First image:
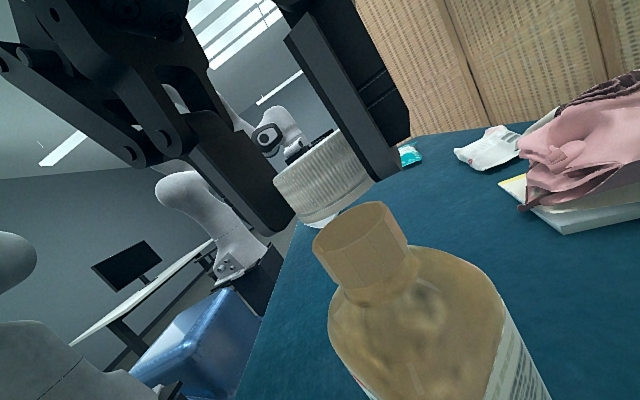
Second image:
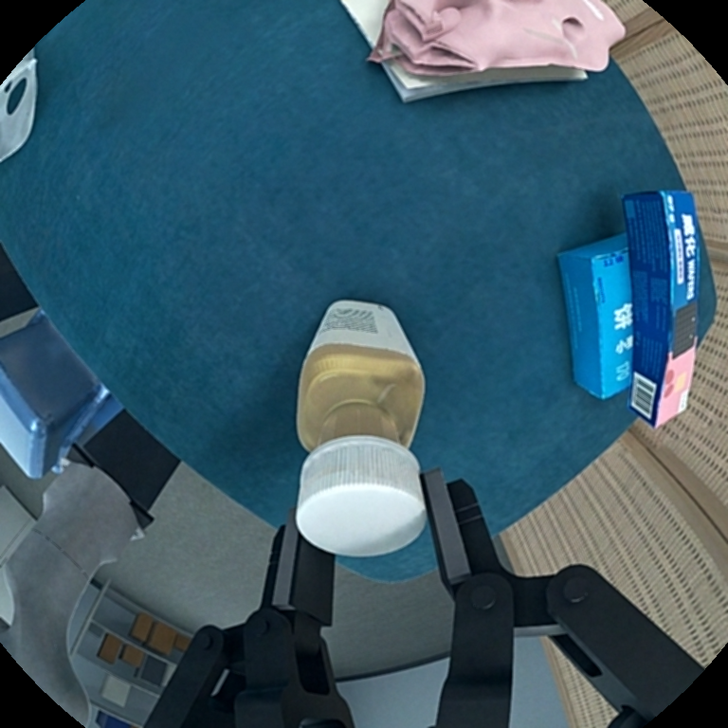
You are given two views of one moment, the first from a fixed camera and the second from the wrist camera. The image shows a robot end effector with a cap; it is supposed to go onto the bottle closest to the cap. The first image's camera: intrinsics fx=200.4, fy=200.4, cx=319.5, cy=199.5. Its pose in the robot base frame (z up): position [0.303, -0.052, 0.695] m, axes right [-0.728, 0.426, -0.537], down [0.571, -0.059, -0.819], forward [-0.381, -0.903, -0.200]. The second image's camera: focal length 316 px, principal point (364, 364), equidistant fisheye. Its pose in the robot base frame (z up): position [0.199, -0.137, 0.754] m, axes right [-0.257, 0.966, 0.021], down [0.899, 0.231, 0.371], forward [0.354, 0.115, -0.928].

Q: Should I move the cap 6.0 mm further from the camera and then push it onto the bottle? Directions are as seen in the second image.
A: Not yet. Tilt the cap's rear end 4° nearer to the camera, pivoting on its leading end. Then make that move, and guide it straight on.
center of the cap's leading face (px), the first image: (340, 190)
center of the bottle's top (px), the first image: (347, 225)
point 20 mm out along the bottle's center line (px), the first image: (318, 180)
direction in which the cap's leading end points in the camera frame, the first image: [0.58, 0.77, 0.25]
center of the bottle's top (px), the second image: (359, 470)
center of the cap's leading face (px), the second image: (360, 480)
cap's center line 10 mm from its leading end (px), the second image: (361, 504)
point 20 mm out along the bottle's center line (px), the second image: (360, 511)
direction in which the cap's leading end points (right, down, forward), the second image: [-0.02, -0.44, 0.90]
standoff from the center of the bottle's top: 11.9 mm
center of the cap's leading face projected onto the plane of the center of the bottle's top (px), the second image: (360, 457)
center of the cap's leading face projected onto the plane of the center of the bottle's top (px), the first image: (355, 215)
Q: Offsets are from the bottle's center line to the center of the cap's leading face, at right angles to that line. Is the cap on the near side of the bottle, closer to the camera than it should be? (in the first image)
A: No
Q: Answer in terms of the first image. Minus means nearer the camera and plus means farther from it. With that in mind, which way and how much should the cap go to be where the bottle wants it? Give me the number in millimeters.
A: -3.8 mm
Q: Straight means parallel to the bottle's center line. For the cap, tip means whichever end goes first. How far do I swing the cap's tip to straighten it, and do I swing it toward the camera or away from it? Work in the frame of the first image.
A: 3°, toward the camera
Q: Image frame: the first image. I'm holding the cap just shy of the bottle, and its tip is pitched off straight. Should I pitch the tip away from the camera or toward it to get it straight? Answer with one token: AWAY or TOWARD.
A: TOWARD
